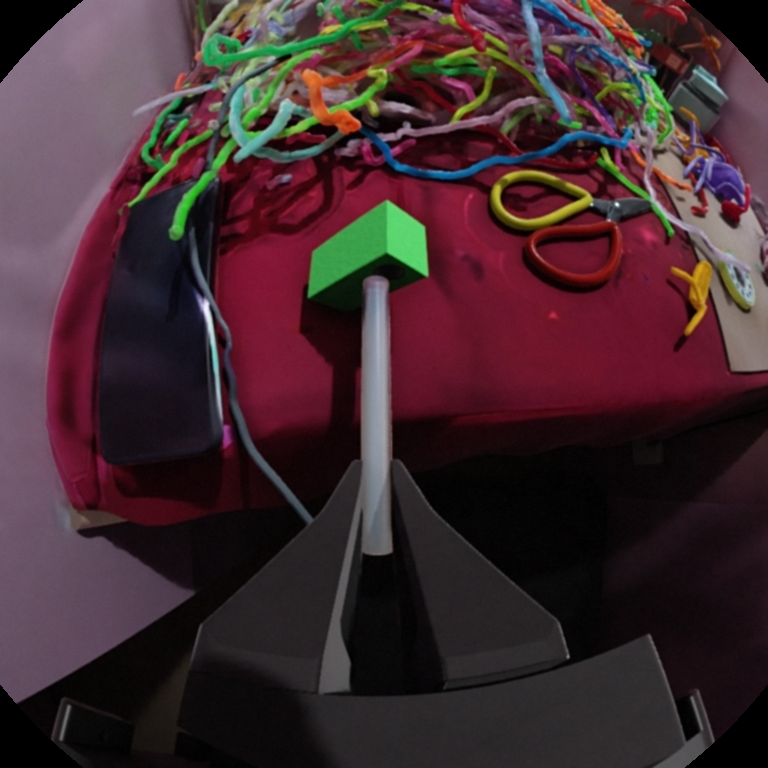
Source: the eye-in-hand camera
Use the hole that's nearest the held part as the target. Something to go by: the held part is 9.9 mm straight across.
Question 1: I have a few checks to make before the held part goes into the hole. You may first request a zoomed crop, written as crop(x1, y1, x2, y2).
crop(300, 210, 450, 360)
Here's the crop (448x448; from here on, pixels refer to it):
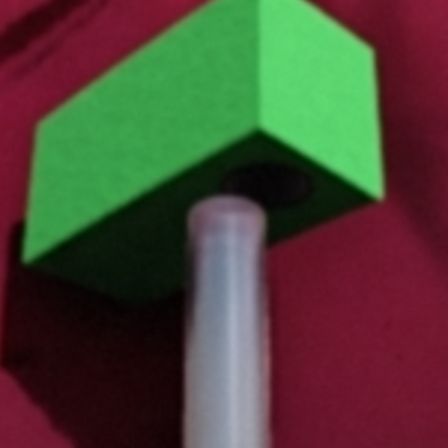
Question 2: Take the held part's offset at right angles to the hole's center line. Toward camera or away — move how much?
1.7 mm toward the camera.
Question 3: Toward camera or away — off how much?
1.7 mm away from the camera.
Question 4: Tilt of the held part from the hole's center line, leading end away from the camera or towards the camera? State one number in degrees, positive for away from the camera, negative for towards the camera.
5
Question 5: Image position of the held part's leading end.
(226, 218)
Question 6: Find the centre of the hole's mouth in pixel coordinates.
(266, 187)
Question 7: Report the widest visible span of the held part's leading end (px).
76 px
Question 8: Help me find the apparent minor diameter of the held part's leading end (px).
43 px
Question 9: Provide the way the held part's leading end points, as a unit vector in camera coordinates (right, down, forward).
[-0.01, -0.95, 0.30]
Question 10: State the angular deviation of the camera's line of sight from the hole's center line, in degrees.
58°
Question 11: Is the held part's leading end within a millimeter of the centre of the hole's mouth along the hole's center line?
no
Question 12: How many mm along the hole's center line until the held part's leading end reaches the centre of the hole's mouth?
3.8 mm
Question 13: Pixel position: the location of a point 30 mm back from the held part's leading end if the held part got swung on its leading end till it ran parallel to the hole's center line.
(224, 435)
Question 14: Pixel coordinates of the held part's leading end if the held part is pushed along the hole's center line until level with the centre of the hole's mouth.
(226, 193)
